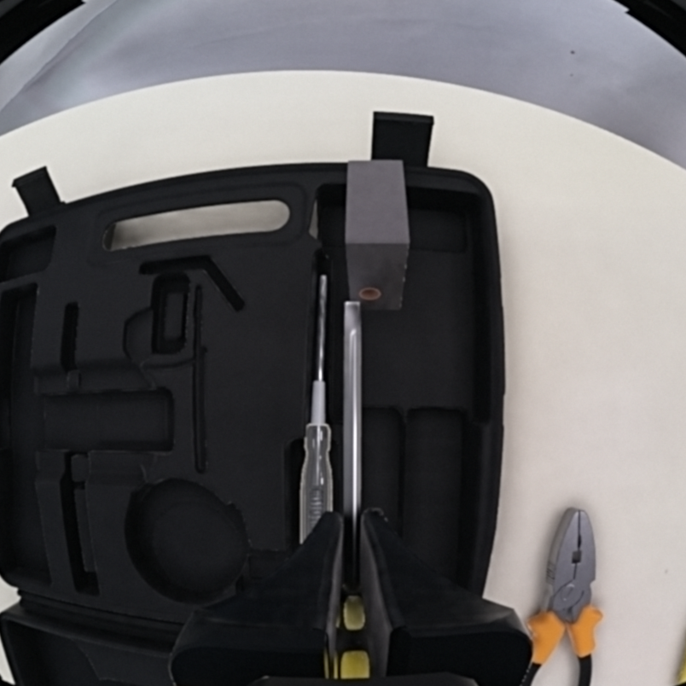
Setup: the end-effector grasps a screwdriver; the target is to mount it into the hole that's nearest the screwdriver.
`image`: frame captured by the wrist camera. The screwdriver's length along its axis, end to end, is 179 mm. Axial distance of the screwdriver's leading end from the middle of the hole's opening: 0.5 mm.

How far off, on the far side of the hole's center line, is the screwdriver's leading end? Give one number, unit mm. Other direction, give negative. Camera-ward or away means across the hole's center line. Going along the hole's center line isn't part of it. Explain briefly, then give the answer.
Leading end at [352, 302], hole at [369, 293]
Gap along the axis ≈ 0.5 mm
Pushed straight in, it lands at [352, 301]
Its miss has a component of 7.7 px away from the camera
Scale that way ≈ 1.68 px/mm
Offset = 7.7 / 1.68 = 4.6 mm
Final answer: 4.6
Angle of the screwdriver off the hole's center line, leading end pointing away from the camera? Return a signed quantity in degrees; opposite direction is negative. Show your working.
If it were straight, the screwdriver would be seen about 58° from end-on
It's seen about 68° from end-on
Its tail end leans 68 - 58 = 10° away from the camera, so its leading end points toward the camera
Final answer: -10
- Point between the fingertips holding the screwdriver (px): [351, 536]
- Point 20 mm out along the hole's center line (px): [370, 351]
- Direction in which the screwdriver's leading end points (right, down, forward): [0.00, -1.00, 0.03]
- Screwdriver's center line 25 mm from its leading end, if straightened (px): [351, 374]
